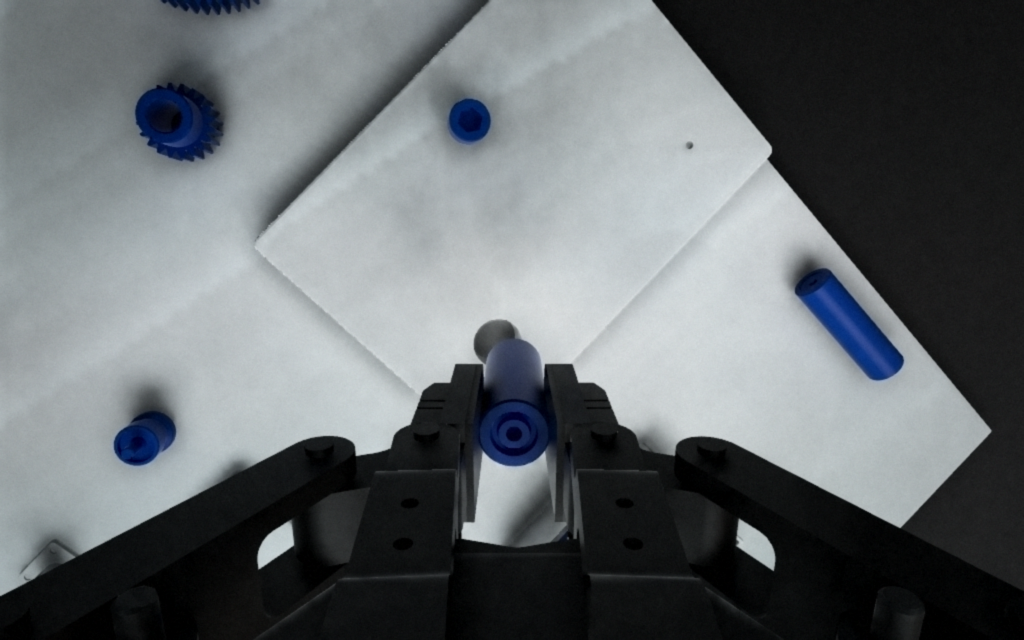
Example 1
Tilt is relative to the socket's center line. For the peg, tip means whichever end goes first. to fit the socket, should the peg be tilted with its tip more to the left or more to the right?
left

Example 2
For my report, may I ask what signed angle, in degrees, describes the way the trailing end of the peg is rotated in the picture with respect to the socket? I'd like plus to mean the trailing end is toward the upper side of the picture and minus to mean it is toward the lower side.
-6°

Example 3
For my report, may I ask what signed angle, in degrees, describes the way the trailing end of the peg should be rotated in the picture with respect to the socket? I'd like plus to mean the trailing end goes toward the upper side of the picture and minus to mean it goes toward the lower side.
+6°
